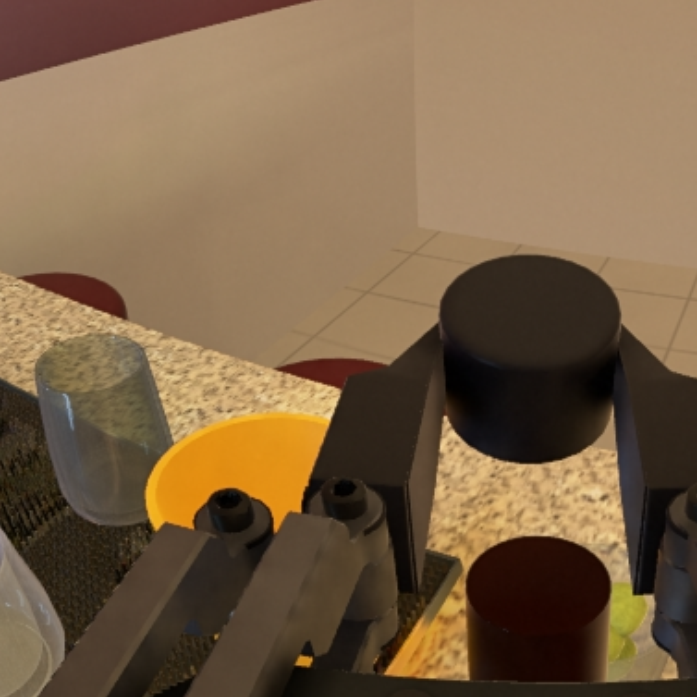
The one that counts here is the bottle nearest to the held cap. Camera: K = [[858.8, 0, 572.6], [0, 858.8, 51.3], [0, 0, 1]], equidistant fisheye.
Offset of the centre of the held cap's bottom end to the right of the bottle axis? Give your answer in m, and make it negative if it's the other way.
-0.002
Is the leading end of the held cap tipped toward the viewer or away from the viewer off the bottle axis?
Away
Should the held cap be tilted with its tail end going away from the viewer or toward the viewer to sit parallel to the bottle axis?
Away
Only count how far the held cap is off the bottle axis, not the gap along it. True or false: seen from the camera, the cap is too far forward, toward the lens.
False
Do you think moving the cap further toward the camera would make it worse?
No
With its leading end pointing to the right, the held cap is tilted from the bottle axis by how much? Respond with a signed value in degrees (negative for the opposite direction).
0
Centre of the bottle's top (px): (538, 580)
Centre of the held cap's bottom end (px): (528, 401)
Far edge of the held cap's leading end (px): (529, 346)
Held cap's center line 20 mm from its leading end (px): (529, 321)
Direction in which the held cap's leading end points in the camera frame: [-0.04, 0.92, 0.38]
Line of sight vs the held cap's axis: 44°
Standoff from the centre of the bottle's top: 0.034 m
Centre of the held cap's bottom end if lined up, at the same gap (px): (539, 449)
